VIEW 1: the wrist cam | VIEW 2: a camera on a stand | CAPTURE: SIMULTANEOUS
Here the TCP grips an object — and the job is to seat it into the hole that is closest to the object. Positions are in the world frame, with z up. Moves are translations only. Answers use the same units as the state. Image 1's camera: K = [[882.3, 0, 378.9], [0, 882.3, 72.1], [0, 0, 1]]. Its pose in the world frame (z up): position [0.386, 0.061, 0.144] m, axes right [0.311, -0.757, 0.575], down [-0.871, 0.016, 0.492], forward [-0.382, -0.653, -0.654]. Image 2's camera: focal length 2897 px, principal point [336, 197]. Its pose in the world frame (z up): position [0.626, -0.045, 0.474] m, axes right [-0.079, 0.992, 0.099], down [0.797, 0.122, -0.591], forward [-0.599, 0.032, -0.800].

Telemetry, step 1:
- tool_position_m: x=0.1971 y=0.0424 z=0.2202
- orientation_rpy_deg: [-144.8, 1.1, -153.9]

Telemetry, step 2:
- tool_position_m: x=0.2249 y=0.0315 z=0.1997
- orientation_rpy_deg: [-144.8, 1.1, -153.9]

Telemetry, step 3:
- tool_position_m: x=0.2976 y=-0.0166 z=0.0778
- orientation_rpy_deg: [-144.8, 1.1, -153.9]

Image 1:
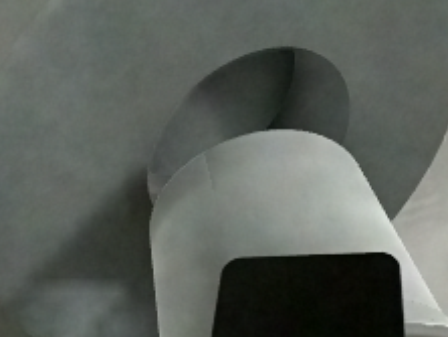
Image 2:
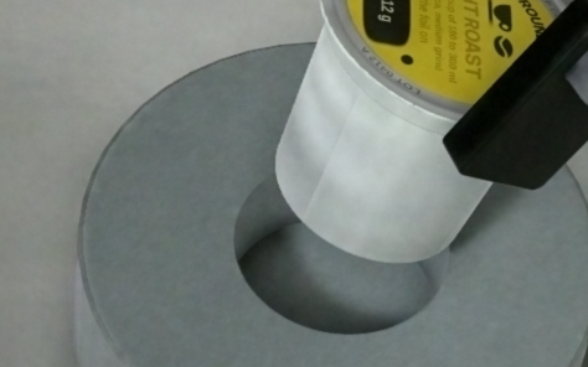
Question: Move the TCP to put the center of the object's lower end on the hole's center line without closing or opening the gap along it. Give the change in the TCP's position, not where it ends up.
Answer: x=0.0057 y=-0.0033 z=0.0000
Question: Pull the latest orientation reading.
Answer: [-144.8, 1.1, -153.9]
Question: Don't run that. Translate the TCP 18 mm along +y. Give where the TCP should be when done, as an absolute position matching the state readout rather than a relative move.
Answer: x=0.2976 y=0.0014 z=0.0778
